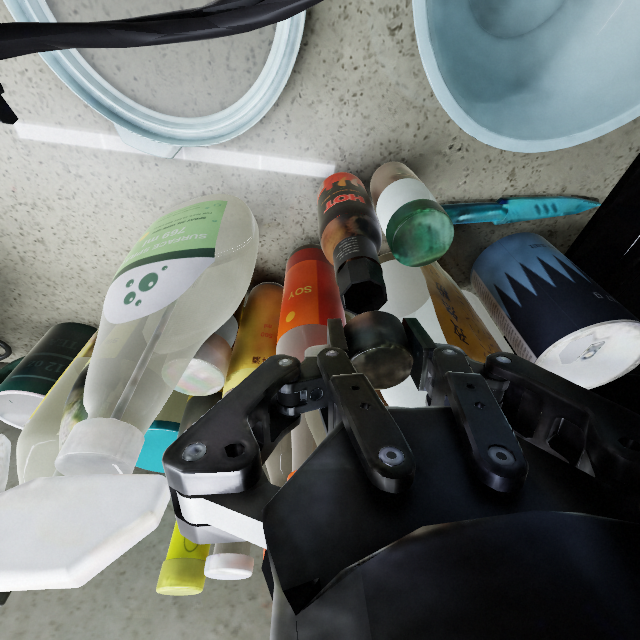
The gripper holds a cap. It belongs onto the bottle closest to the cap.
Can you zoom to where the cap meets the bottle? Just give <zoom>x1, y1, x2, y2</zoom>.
<zoom>260, 240, 430, 410</zoom>
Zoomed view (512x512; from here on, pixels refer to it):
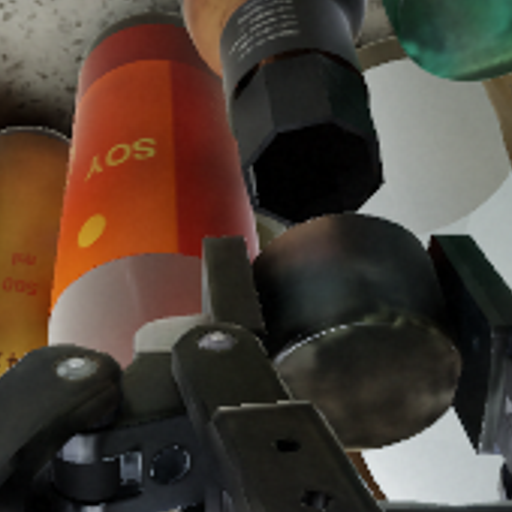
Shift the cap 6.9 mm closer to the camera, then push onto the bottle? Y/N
Yes. It's already straight, so go ahead.
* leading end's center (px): x=337, y=285
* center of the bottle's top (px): x=313, y=174
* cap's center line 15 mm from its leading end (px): x=350, y=346
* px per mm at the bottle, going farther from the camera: 4.0
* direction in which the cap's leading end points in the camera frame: [-0.02, -0.65, 0.76]
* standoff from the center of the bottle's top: 23.4 mm
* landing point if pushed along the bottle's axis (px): x=319, y=201
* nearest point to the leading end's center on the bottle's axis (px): x=331, y=258
